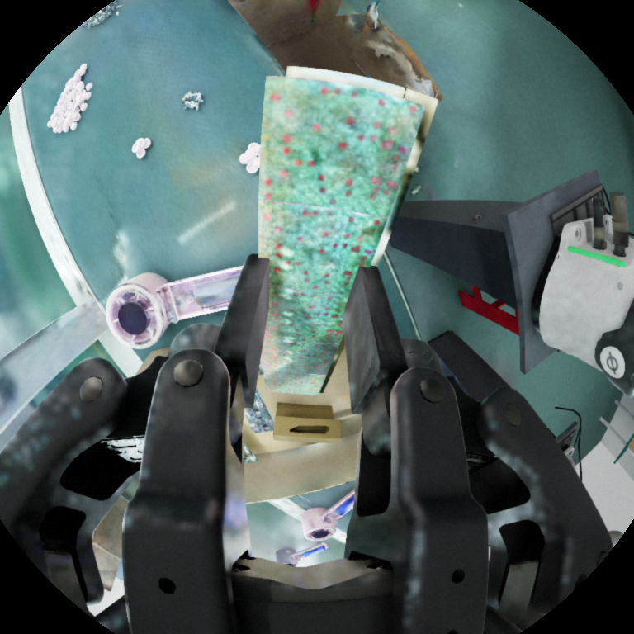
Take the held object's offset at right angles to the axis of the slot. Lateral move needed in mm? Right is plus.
20.0 mm
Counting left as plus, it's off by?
20.0 mm
